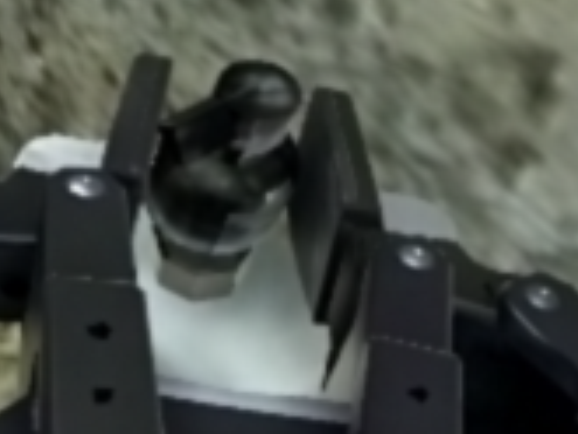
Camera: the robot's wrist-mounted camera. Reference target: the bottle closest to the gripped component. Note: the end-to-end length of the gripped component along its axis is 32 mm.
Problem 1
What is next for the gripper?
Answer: Swing the gripped component's back end 7 degrees left, pivoting on its leading end. Then push it straight on.
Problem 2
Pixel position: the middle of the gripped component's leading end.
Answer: (212, 201)
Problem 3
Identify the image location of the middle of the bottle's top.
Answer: (203, 234)
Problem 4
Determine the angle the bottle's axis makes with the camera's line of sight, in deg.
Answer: 38
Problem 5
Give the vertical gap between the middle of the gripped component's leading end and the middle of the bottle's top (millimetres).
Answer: 11
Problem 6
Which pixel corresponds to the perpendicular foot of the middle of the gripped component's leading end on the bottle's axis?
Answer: (210, 199)
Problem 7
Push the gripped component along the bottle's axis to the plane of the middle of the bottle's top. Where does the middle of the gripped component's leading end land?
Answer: (205, 235)
